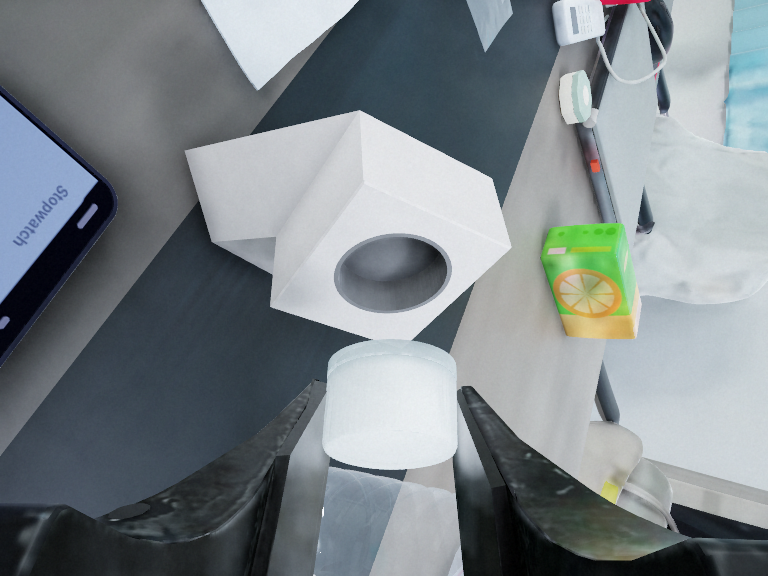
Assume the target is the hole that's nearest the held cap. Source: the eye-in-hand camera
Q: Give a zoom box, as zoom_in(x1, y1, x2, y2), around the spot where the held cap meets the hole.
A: zoom_in(190, 120, 620, 550)
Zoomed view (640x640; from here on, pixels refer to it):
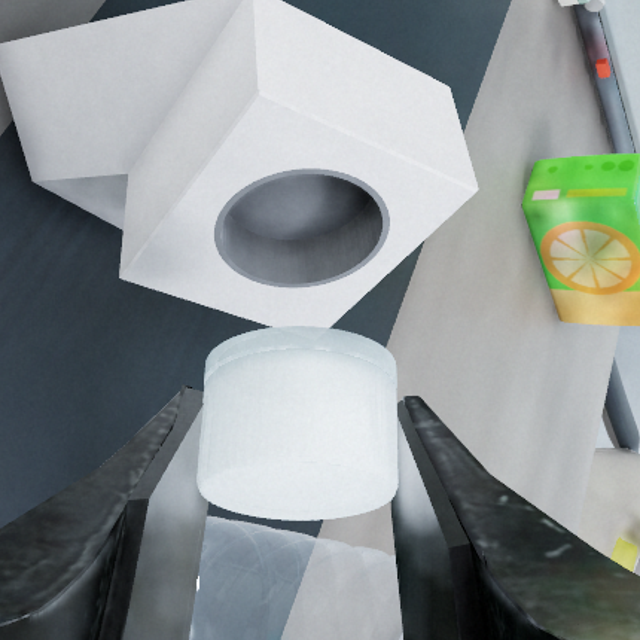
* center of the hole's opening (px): [302, 232]
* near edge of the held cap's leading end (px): [294, 325]
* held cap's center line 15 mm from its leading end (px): [298, 457]
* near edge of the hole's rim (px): [297, 173]
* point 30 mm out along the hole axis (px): [313, 358]
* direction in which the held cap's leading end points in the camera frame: [0.03, -0.85, 0.53]
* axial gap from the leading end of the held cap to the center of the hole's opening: 36.6 mm
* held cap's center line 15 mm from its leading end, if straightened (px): [306, 452]
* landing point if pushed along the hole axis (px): [287, 210]

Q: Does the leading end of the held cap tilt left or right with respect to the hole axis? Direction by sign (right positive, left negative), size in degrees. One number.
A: 5.4

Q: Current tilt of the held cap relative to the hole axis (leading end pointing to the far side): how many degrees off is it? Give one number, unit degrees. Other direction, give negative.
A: -8.0

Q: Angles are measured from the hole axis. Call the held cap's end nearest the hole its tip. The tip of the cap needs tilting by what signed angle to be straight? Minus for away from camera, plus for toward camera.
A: -8.0°

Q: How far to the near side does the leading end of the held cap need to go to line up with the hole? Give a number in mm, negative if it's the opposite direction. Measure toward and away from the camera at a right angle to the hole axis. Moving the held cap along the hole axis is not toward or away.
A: -6.9

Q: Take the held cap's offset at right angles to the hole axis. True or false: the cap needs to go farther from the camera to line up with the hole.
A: True
